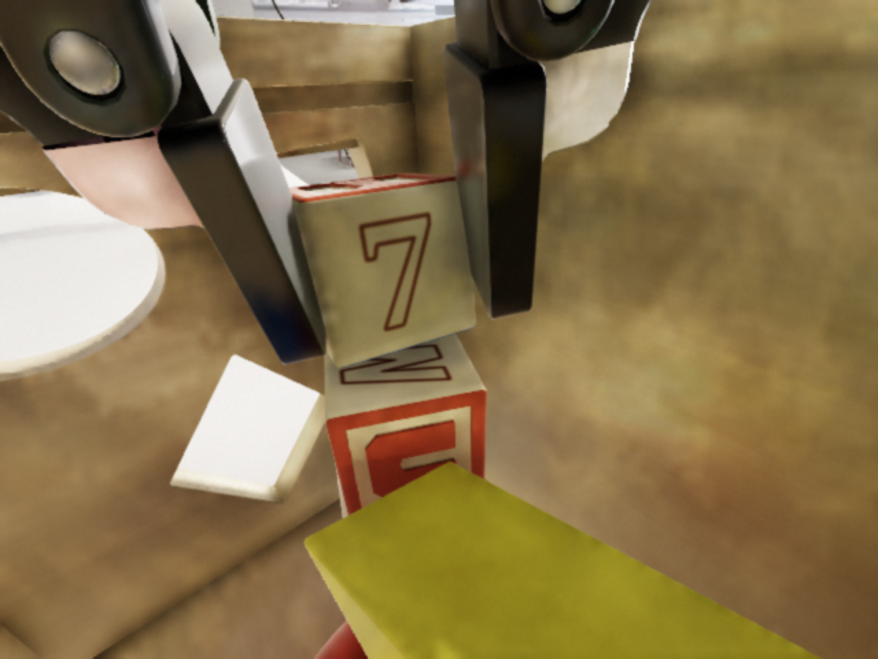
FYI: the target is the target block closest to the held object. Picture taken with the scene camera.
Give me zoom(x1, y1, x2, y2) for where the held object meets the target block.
zoom(230, 140, 600, 510)
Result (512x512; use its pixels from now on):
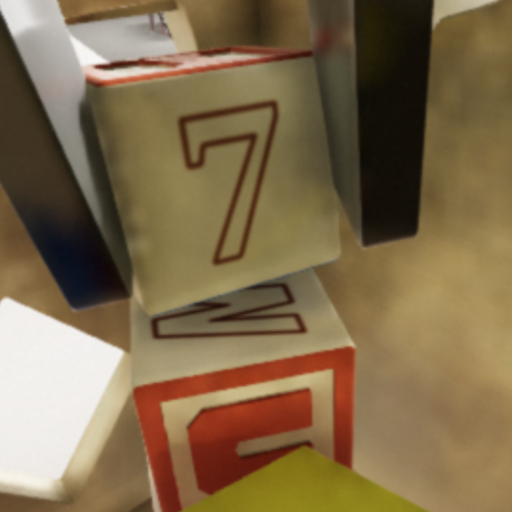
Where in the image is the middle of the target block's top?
(230, 302)
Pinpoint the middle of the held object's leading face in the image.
(215, 254)
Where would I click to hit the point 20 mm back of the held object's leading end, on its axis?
(196, 131)
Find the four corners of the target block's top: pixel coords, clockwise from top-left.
(128, 267), (301, 241), (359, 346), (128, 390)
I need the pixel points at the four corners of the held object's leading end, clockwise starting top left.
(105, 249), (261, 209), (343, 261), (148, 321)
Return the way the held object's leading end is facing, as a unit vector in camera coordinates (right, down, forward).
[0.09, 0.90, 0.42]
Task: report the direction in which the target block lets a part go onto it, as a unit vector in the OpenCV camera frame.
[0.04, 0.86, 0.51]
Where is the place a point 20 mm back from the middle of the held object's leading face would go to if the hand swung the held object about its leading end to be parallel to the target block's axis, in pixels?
(201, 135)
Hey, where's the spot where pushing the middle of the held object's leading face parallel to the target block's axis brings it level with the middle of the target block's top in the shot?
(217, 270)
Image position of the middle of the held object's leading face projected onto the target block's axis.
(228, 285)
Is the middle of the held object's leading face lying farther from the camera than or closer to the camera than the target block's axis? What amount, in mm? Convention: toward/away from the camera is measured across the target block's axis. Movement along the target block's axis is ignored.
9.7 mm farther
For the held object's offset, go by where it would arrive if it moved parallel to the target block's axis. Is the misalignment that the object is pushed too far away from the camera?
Yes
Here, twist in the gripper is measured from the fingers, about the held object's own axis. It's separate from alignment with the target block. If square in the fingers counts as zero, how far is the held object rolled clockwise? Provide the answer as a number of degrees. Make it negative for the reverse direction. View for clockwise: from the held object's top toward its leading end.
-19
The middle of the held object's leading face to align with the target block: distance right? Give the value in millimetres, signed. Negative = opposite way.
1.4
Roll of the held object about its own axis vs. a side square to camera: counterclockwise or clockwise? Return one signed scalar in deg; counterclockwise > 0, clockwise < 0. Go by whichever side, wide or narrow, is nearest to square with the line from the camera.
17
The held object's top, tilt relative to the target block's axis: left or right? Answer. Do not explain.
left
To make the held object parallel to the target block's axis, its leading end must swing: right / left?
left
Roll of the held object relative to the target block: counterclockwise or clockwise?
counterclockwise
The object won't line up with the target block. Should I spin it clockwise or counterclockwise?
Spin it 14° clockwise.
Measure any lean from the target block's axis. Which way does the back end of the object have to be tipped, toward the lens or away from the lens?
Toward the lens
